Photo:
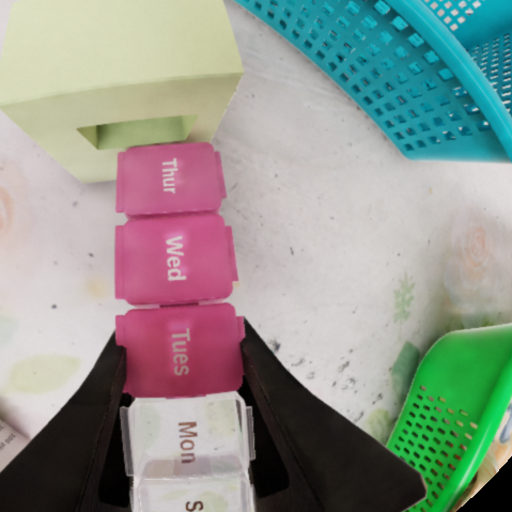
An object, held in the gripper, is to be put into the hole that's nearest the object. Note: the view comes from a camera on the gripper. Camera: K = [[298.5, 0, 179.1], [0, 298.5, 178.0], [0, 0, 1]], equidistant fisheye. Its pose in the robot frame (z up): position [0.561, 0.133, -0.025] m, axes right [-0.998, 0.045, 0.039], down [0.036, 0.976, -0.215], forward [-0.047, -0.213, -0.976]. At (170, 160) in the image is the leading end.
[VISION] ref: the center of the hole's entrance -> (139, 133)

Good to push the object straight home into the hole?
Not yet. Swing the object's tail end 4 degrees right and 17 degrees farther from the camera, pivoting on its leading end. Roll it 3 degrees clockwise, as seen from its tail end. Move the object 10.2 mm left and 19.2 mm closer to the camera. Then push it straight in.

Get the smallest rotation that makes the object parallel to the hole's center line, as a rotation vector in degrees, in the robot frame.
[-17, -2, 4]

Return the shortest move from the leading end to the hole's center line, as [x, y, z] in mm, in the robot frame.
[10.2, 0.9, 19.2]

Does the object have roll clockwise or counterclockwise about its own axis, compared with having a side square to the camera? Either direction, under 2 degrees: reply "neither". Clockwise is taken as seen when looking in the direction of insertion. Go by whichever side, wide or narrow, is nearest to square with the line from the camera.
neither

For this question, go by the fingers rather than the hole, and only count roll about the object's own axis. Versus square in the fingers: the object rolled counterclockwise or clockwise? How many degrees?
counterclockwise, 1 degree

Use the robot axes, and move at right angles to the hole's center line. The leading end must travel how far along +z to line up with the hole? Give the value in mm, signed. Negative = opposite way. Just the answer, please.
19.2

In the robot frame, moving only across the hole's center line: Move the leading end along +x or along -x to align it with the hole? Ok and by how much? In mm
+x, 10.2 mm

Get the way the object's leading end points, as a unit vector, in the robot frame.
[0.02, -0.95, -0.30]

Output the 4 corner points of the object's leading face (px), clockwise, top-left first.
(125, 146), (212, 140), (208, 171), (134, 177)

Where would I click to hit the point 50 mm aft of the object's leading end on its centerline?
(178, 286)

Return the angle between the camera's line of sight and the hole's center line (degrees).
69 degrees

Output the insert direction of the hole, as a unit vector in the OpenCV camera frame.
[-0.14, -0.97, 0.21]

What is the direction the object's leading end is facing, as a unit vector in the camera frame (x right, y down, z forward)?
[-0.07, -0.87, 0.49]

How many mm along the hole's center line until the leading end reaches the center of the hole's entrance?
5.3 mm

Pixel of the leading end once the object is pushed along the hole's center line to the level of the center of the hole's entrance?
(168, 147)

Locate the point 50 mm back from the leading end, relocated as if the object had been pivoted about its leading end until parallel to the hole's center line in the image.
(187, 285)
